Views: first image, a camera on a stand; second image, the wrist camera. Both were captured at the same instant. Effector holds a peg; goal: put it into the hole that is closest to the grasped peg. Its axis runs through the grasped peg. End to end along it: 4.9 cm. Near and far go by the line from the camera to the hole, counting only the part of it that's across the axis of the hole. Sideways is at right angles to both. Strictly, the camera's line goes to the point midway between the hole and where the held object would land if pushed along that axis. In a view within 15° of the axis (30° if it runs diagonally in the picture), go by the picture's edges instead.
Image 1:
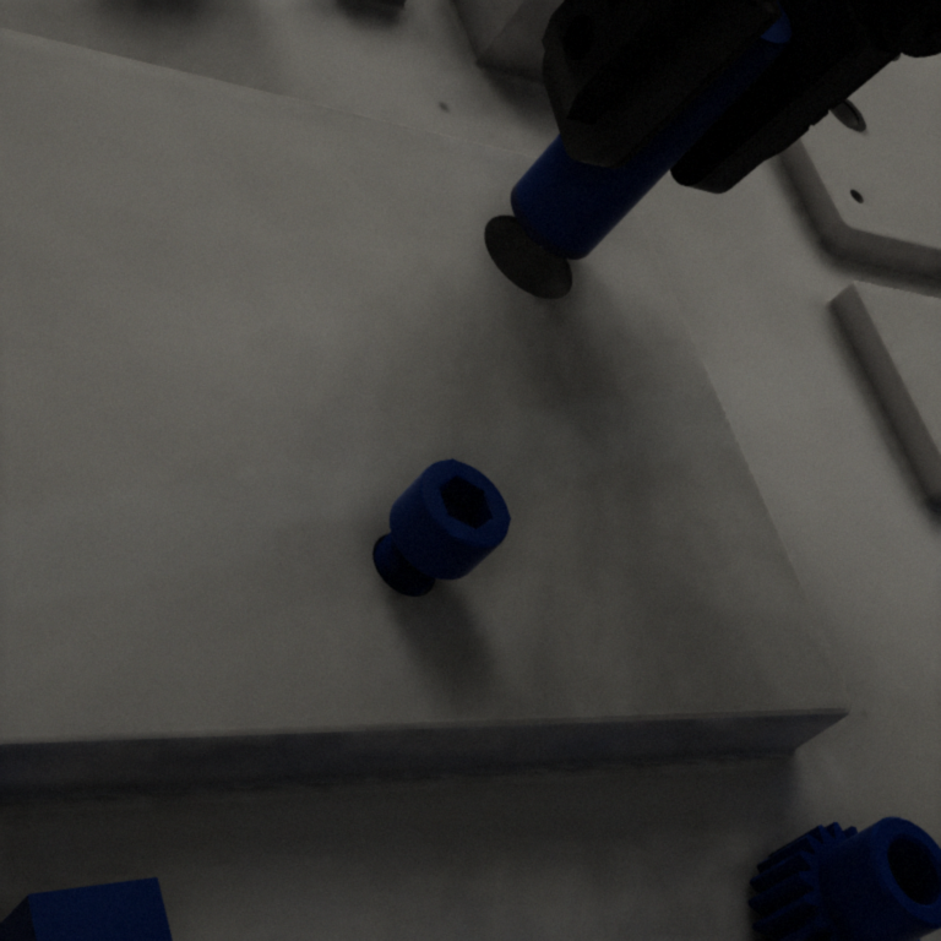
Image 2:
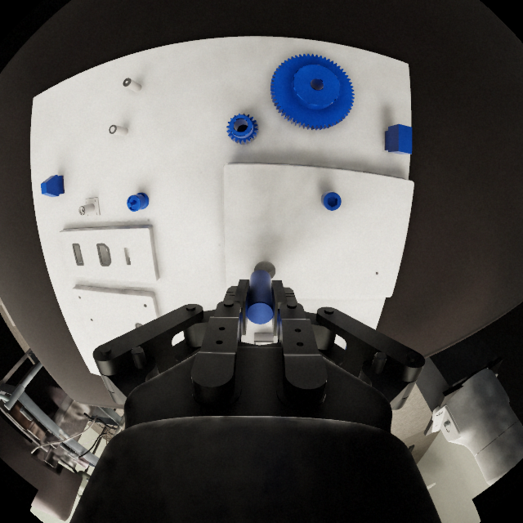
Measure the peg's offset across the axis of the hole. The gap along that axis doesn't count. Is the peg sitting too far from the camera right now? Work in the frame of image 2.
Yes
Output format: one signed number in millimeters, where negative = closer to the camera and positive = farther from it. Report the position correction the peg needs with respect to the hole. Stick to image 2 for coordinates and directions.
-5
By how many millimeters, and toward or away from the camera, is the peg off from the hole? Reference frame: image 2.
5 mm away from the camera.
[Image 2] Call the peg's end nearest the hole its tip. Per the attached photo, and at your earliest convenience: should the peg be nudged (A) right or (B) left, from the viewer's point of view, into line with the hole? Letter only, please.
A
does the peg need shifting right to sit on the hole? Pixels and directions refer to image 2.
yes
